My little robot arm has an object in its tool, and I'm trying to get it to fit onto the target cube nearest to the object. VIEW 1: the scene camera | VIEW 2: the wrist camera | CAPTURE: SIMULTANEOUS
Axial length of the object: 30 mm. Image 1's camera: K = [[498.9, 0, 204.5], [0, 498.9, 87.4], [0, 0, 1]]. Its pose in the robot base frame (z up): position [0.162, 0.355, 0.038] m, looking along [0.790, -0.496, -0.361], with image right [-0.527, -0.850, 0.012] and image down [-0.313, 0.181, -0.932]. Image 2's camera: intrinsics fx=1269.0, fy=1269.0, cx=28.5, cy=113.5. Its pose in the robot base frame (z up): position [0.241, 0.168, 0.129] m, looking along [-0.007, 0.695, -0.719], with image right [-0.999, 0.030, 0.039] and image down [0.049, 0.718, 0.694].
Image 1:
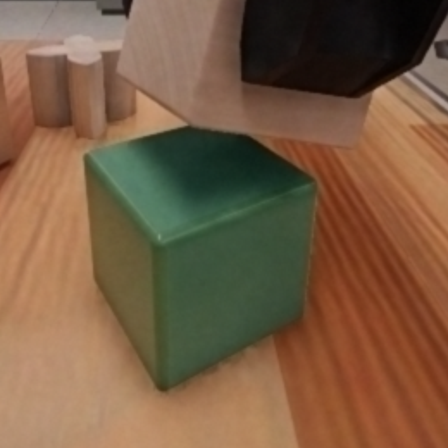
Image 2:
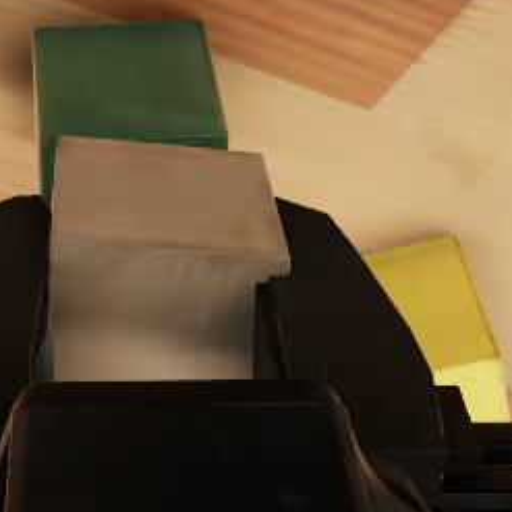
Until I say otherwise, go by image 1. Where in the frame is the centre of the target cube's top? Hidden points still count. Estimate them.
x=195, y=163
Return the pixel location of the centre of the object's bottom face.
x=226, y=111
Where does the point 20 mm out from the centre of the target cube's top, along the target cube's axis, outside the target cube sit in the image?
x=196, y=46
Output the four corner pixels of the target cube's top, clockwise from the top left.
x=79, y=149, x=221, y=114, x=323, y=179, x=154, y=242
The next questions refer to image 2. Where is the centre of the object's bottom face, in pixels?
x=148, y=227
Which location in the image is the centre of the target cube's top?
x=132, y=206
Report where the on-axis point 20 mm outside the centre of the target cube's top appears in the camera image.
x=146, y=309
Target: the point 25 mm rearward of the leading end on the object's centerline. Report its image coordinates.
x=156, y=323
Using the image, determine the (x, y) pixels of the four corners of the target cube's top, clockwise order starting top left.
x=39, y=146, x=231, y=136, x=217, y=261, x=43, y=269
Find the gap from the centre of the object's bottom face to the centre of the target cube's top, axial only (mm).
8.8 mm
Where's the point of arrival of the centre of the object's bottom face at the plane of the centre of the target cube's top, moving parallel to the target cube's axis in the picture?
x=142, y=184
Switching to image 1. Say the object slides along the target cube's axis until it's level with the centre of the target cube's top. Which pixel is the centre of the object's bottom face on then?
x=225, y=159
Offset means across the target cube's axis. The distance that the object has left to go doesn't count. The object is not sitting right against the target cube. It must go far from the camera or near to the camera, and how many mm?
Near to the camera, by 1.5 mm.
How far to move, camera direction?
1.5 mm toward the camera.
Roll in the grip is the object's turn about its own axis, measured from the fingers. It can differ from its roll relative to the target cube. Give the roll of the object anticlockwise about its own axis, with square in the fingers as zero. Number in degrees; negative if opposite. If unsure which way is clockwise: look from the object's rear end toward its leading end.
-7
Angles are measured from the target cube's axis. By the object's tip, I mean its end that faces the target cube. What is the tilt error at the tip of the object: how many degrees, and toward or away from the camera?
14° toward the camera
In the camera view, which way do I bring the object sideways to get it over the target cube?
To the left
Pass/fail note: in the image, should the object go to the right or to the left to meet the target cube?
To the left
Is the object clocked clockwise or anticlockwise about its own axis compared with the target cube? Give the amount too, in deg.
clockwise, 6 degrees
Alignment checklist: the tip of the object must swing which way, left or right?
right
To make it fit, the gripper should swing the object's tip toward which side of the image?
Right
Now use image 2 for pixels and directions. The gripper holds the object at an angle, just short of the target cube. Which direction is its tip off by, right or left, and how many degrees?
Right, 2 degrees
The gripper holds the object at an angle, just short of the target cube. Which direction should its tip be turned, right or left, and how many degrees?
Left, 2 degrees
